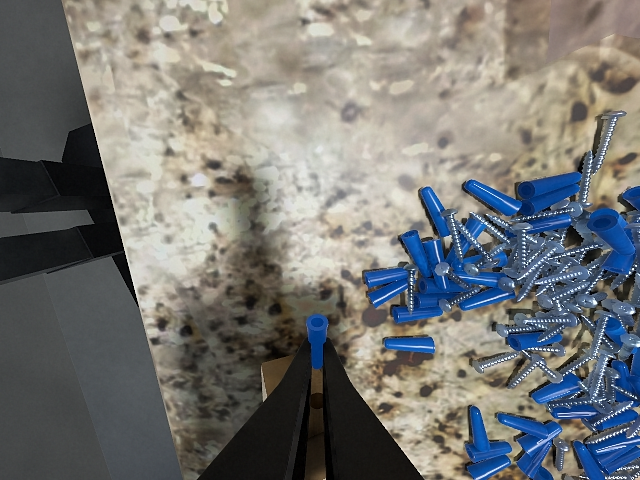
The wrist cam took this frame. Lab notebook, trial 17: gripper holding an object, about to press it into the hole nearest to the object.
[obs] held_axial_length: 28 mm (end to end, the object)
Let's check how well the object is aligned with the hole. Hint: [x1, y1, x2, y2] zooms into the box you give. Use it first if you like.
[250, 280, 390, 420]
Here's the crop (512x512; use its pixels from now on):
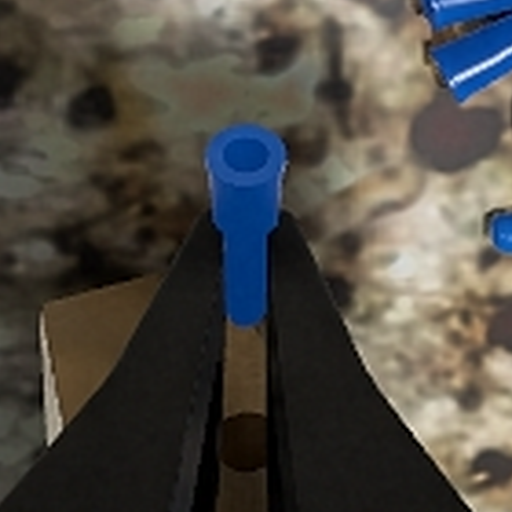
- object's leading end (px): (245, 312)
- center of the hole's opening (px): (247, 440)
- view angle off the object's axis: 35°
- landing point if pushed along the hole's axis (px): (245, 420)
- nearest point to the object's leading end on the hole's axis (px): (247, 330)
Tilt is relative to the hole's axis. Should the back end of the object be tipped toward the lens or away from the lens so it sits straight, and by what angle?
Away from the lens, 14°
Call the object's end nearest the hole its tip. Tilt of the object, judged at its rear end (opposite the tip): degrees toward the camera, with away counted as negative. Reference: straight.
14°
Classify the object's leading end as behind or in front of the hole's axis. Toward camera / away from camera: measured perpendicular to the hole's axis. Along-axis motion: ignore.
behind
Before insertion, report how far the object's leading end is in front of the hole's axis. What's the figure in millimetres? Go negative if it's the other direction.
-3.0
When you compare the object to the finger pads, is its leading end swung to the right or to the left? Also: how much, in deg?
0°
